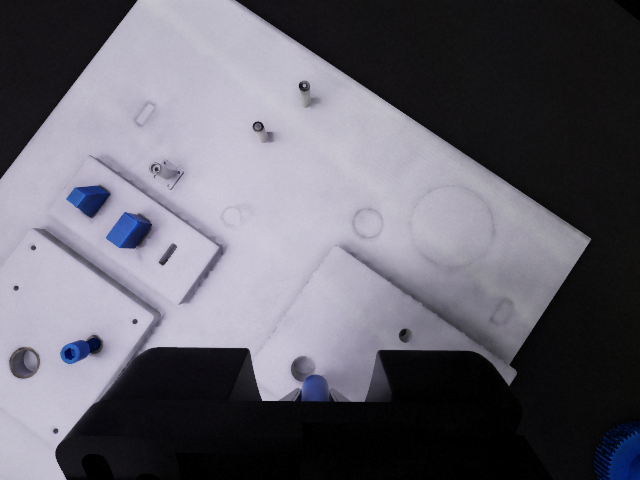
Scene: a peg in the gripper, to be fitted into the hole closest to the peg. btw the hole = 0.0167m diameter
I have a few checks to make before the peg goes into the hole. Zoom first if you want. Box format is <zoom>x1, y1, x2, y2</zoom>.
<zoom>270, 330, 370, 430</zoom>
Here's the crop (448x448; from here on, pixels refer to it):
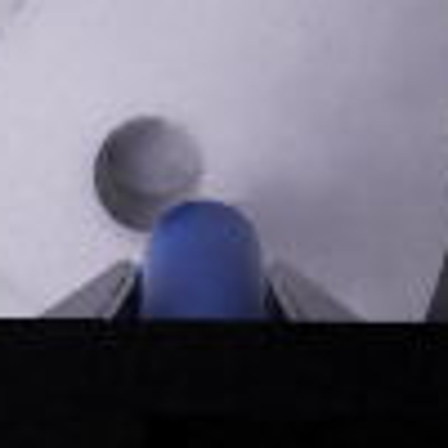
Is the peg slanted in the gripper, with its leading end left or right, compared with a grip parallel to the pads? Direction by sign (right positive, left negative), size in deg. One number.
0
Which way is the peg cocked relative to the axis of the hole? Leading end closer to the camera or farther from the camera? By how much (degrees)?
Farther, 6°
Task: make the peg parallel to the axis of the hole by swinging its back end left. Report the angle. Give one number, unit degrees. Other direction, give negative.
0
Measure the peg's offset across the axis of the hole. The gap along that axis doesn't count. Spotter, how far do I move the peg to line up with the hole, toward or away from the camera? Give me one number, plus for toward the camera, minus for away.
+2.7 mm
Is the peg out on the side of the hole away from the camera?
Yes
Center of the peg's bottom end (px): [202, 260]
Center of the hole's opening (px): [150, 175]
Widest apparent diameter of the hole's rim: 115 px
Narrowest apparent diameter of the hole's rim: 111 px
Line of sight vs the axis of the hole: 22°
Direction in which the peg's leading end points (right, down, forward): [-0.01, 0.15, 0.99]
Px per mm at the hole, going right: 6.7
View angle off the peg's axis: 19°
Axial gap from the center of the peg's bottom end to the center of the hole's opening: 19.5 mm
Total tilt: 6°
